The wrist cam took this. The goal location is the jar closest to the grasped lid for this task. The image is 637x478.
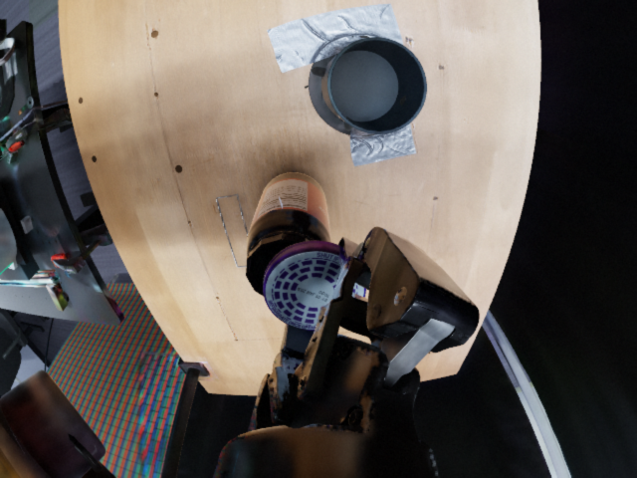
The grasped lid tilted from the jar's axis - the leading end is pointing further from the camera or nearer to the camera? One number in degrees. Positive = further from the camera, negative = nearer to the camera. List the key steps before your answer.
If it were straight, the grasped lid would be seen about 42° from end-on
It's seen about 36° from end-on
Its back end leans 42 - 36 = 6° nearer to the camera, so its leading end points further from the camera
Answer: 6

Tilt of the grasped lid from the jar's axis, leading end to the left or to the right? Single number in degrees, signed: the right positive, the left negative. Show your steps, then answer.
Leading end at (314, 285)
10 mm back along its center line: (314, 295)
If it were straight, that would be at (314, 296)
The difference has a component of 0.0 px to the right
At about 1.6 px/mm, that's 0.0 / 1.6 = 0.0 mm
Its back end leans asin(0.0 / 10) = 0° that way
Answer: 0

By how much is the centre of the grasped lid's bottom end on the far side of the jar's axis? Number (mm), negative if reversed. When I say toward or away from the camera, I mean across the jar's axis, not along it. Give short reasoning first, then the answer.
Leading end at (314, 285), jar at (286, 274)
Gap along the axis ≈ 18.7 mm
Pushed straight on, it lands at (314, 268)
Its miss has a component of 7.8 px nearer to the camera
Scale that way ≈ 1.09 px/mm
Offset = 7.8 / 1.09 = 7.2 mm
Answer: -7.2
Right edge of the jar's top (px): (327, 276)
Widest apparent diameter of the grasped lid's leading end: 102 px
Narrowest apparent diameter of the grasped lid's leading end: 82 px
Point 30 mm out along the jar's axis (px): (283, 304)
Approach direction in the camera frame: [-0.03, -0.53, 0.85]
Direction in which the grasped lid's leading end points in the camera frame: [-0.04, -0.44, 0.90]
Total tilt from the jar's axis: 6°
